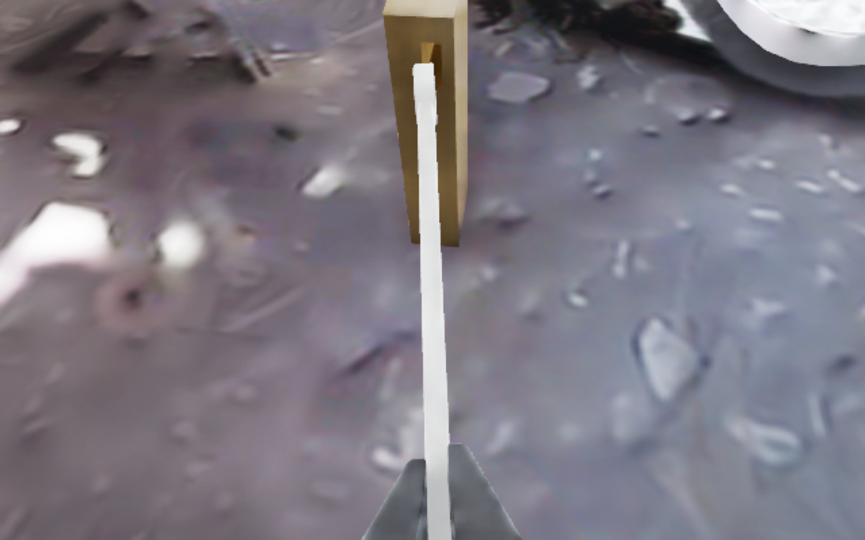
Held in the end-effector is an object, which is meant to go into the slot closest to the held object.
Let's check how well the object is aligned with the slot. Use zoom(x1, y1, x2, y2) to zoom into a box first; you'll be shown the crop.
zoom(200, 0, 500, 300)
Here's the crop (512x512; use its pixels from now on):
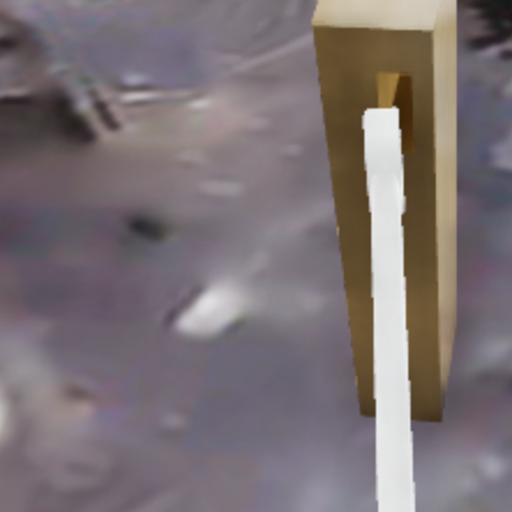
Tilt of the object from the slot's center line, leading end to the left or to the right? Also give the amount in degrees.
9° left
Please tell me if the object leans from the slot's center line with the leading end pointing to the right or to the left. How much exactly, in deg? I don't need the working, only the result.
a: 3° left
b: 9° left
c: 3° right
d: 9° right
b
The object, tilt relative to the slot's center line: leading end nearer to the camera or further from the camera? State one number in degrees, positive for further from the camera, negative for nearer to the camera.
2
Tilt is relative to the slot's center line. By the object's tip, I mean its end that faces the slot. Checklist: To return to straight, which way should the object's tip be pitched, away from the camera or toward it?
The tip should be pitched 2° toward the camera.
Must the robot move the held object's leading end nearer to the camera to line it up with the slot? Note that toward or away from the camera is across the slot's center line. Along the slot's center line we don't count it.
No
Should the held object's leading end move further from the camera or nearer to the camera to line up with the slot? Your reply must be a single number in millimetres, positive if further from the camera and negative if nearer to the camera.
6.1
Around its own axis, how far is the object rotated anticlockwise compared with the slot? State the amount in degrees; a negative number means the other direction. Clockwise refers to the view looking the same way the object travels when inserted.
1
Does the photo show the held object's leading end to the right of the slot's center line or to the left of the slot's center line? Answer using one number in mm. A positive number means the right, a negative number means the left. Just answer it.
-1.4
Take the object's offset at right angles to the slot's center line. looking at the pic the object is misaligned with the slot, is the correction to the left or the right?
to the right
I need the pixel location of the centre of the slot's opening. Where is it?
(396, 114)
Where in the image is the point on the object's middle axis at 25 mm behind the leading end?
(387, 244)
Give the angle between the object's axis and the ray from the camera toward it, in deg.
39
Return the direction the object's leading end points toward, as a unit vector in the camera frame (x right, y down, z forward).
[-0.03, -0.83, 0.56]
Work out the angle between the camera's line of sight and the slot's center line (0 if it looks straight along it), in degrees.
39
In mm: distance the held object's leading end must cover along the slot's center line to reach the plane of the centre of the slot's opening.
11.7 mm
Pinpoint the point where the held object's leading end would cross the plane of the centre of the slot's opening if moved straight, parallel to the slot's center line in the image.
(394, 82)
